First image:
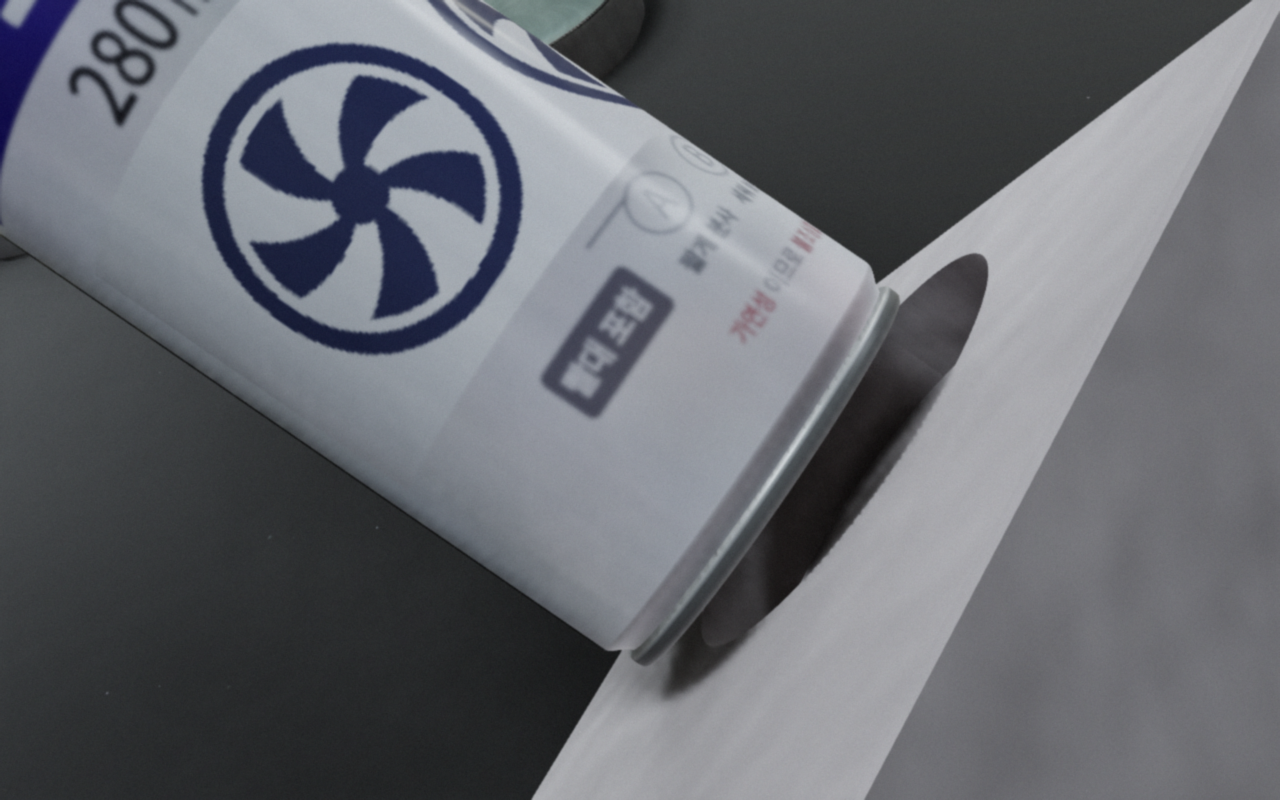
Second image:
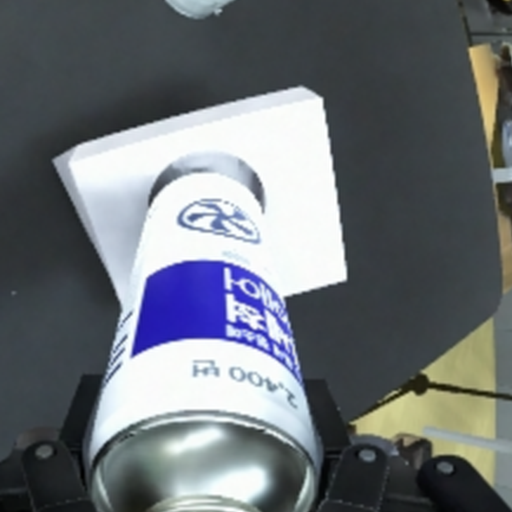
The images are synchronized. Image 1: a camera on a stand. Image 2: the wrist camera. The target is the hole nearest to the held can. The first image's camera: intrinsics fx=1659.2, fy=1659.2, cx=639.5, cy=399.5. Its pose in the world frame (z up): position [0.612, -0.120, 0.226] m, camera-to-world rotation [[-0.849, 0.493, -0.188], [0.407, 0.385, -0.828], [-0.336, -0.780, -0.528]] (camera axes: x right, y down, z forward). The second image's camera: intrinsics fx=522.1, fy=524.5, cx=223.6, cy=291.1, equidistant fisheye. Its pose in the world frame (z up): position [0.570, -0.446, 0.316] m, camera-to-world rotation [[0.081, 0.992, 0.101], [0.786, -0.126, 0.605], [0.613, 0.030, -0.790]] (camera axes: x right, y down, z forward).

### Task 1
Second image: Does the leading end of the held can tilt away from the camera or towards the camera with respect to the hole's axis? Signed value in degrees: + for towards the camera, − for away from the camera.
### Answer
-2

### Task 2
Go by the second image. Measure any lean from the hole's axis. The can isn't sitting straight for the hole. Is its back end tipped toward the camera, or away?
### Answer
Toward

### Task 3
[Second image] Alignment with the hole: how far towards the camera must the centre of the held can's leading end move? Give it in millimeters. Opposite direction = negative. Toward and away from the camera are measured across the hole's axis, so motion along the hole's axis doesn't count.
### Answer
7.8

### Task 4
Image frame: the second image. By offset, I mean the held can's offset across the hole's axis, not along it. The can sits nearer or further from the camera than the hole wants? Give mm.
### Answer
Further, 7.8 mm.

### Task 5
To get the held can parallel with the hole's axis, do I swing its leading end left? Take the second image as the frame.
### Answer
yes

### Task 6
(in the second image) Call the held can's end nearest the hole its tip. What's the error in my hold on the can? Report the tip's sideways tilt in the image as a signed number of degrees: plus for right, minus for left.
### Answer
6°

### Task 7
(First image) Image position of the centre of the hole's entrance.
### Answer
(838, 447)

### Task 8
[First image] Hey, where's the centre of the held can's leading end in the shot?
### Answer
(772, 481)

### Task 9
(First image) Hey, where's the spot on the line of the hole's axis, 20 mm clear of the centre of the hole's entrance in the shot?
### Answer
(712, 359)

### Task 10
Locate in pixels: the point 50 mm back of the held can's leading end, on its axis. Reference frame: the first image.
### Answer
(455, 265)

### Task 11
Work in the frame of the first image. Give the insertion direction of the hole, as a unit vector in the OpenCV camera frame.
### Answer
[0.82, 0.57, 0.09]

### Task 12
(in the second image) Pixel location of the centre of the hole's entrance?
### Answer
(207, 207)

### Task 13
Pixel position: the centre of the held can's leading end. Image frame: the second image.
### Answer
(205, 225)

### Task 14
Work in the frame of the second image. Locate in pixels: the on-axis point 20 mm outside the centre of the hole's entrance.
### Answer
(211, 222)

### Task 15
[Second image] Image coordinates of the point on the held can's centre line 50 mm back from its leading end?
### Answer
(204, 272)

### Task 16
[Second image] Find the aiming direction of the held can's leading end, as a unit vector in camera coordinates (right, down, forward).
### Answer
[-0.03, -0.51, 0.86]

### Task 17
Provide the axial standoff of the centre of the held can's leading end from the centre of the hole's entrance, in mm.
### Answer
4.5 mm

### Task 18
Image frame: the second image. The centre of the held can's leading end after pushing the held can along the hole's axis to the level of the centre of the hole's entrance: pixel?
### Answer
(204, 222)

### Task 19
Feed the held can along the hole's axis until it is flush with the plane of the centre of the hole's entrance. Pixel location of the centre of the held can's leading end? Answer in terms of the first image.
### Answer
(799, 500)

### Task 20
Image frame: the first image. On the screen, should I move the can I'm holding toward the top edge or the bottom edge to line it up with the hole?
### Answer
top
